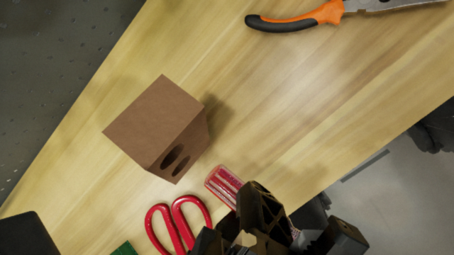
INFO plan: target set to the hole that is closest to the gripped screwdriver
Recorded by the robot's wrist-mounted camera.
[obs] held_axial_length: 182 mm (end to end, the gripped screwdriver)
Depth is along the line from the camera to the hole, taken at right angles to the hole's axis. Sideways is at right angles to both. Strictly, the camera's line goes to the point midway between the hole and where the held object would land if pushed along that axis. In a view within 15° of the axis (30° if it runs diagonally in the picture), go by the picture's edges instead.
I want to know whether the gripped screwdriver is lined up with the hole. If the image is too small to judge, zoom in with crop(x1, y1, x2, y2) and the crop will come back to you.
crop(140, 100, 280, 240)
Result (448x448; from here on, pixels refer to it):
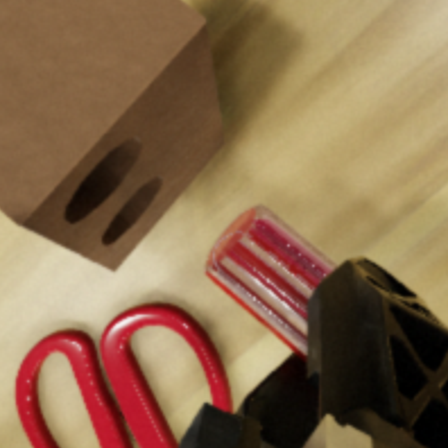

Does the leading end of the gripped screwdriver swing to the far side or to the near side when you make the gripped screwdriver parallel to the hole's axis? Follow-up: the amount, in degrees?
near side, 7°

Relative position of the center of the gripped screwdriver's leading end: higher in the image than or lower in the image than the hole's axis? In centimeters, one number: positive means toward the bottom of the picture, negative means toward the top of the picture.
-0.88

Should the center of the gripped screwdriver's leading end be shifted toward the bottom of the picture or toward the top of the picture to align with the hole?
down
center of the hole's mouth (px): [104, 179]
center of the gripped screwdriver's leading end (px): [229, 235]
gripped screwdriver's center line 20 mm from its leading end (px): [294, 288]
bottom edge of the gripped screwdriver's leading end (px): [200, 270]
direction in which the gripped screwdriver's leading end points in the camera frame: [-0.77, -0.56, 0.30]

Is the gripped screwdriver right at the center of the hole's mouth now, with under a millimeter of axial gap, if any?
no
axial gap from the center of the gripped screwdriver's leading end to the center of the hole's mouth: 3.23 cm
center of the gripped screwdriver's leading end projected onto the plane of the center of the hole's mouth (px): [129, 152]
